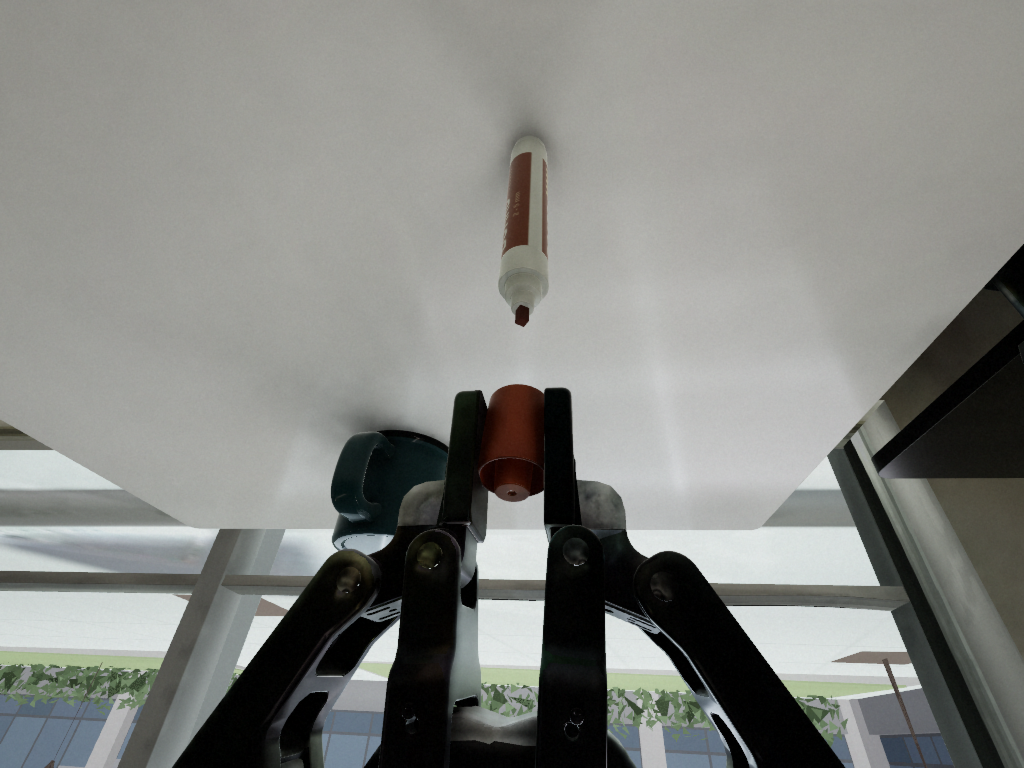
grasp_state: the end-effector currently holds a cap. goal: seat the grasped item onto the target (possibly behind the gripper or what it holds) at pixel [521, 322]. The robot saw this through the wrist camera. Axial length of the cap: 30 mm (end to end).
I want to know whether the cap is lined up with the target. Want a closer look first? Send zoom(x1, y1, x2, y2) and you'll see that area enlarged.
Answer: zoom(390, 270, 680, 560)
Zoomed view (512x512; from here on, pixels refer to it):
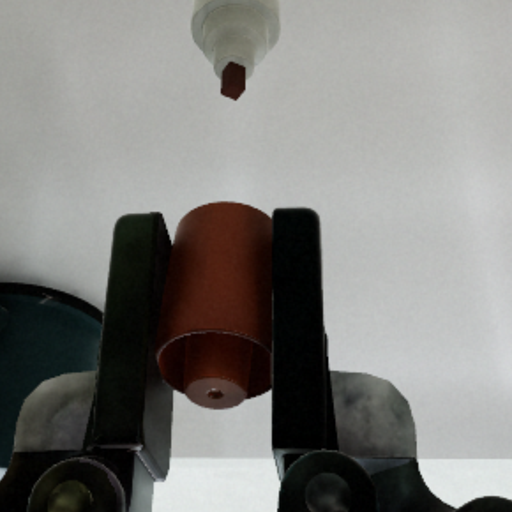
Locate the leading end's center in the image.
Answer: [228, 237]
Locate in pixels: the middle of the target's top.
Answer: [232, 92]
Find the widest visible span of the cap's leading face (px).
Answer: 108 px
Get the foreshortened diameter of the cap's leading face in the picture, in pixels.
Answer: 72 px
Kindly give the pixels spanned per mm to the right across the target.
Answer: 5.4
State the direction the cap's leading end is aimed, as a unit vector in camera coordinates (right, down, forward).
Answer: [0.08, -0.71, 0.70]
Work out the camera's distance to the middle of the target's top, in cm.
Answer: 15.5 cm
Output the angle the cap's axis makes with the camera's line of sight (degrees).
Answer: 48 degrees
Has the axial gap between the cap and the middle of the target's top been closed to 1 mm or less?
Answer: no
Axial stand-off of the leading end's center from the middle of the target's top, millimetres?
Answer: 29 mm
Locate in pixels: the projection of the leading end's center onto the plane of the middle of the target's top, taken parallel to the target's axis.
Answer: [233, 112]
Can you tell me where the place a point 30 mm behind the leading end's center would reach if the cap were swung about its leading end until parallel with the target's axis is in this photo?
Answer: [221, 405]
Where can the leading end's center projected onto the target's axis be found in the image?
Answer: [227, 219]
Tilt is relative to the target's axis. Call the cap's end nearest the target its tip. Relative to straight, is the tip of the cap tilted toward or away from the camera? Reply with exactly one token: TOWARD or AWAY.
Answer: AWAY
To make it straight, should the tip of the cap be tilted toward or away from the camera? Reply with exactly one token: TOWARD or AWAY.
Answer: TOWARD
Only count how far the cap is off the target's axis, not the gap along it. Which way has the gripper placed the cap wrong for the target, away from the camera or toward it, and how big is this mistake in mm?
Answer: Away from the camera, 5 mm.
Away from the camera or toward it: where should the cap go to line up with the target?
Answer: Toward it
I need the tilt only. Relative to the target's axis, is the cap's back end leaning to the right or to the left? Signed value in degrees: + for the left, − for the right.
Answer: 2
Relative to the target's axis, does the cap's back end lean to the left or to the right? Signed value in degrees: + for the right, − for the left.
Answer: -2
